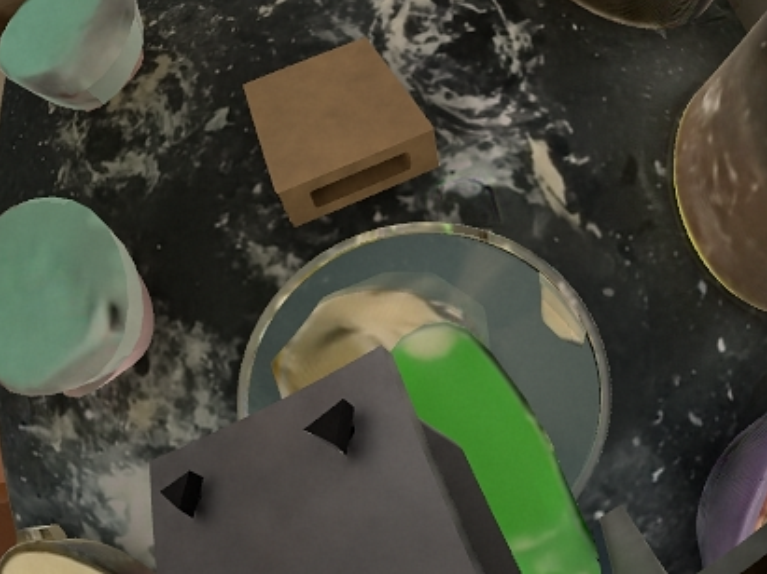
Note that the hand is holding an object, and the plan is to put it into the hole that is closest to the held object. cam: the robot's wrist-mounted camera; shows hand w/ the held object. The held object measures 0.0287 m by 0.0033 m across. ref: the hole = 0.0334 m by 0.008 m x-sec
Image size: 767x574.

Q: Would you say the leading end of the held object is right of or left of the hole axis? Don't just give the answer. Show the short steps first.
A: Leading end at [417, 327], hole at [361, 180]
Gap along the axis ≈ 53.6 mm
Pushed straight in, it lands at [347, 187]
Its miss has a component of 15.5 px left
Scale that way ≈ 3.22 px/mm
Offset = 15.5 / 3.22 = 4.8 mm
Answer: Left
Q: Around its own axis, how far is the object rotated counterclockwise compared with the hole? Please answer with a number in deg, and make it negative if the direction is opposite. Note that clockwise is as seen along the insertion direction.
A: -3
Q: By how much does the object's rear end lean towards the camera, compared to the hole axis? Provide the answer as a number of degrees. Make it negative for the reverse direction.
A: -9
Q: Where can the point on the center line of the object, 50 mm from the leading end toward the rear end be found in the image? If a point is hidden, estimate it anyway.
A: [517, 504]
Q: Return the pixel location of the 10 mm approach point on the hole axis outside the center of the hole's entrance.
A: [373, 201]
